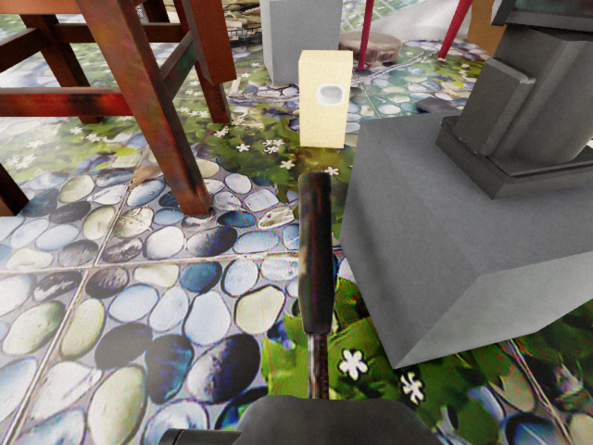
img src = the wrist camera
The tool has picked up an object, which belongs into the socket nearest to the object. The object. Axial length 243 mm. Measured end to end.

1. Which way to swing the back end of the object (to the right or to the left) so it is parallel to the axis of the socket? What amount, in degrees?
Left, 6 deg

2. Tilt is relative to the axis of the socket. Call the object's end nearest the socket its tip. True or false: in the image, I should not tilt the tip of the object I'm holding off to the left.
True

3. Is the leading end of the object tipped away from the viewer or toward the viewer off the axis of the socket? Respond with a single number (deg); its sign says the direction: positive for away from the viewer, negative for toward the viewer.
-13

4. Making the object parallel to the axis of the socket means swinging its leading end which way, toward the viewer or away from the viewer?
Away

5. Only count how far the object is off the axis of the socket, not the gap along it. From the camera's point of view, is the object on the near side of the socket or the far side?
The near side.

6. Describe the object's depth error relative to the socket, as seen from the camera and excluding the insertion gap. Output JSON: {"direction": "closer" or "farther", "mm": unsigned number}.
{"direction": "closer", "mm": 16.1}

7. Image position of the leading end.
(315,178)

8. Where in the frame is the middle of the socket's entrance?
(330,95)

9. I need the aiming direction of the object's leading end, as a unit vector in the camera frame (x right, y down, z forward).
[0.03, -0.87, 0.49]

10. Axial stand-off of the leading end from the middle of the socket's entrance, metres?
Can't tell exactly from this far: about 0.1920 to 0.2370 m. A closer look would help.

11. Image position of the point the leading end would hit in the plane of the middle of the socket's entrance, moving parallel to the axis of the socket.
(328,82)

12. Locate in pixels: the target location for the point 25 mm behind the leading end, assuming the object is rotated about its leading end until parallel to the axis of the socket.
(312,197)

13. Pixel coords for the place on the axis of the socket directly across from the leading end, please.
(319,192)
